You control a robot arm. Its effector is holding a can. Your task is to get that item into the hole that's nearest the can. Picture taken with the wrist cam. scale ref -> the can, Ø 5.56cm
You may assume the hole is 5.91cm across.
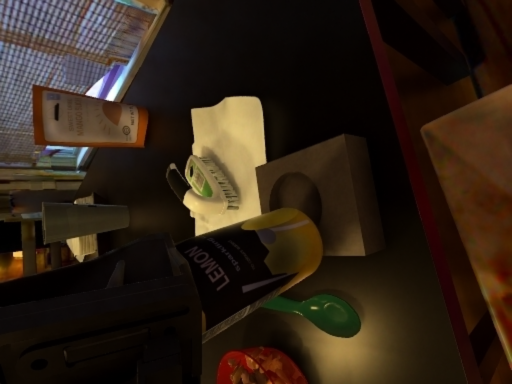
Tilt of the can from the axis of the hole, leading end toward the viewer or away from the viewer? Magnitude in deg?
0.8° away
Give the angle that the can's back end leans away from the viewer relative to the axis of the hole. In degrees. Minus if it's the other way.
-0.8
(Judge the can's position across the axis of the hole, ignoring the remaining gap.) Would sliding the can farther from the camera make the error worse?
No
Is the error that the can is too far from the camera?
No
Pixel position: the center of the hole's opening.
[293, 206]
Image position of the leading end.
[298, 238]
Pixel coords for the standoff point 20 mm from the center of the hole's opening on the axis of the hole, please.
[276, 207]
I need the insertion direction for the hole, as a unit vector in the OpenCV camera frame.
[0.76, -0.03, 0.64]
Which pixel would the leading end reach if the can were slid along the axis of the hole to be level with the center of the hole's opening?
[302, 237]
